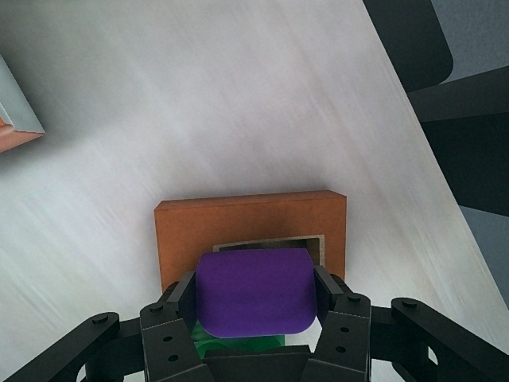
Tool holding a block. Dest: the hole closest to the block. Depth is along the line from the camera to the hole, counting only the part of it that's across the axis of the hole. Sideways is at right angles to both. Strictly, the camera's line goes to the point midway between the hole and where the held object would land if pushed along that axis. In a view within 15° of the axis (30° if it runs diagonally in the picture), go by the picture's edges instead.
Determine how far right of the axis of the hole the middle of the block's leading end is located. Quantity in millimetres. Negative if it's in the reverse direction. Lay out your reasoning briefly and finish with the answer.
Leading end at (255, 272), hole at (271, 266)
Gap along the axis ≈ 5.1 mm
Pushed straight in, it lands at (254, 268)
Its miss has a component of 16.8 px left
Scale that way ≈ 1.59 px/mm
Offset = 16.8 / 1.59 = 10.6 mm
So: -10.6

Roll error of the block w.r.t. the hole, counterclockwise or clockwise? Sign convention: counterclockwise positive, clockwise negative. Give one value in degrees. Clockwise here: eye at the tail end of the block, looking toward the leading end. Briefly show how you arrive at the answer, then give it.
Across its leading end, its midline runs from (204, 274) to (306, 269)
Matched to the hole, that would run from (204, 274) to (306, 270)
So it's rolled about 0°
So: 0
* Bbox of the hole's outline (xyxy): [218, 236, 320, 296]
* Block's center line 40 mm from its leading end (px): (257, 318)
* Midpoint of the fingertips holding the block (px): (255, 287)
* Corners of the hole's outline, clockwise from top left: (218, 246), (320, 236), (319, 284), (221, 296)
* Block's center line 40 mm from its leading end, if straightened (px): (269, 311)
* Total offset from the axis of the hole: 11.3 mm
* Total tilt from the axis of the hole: 9°
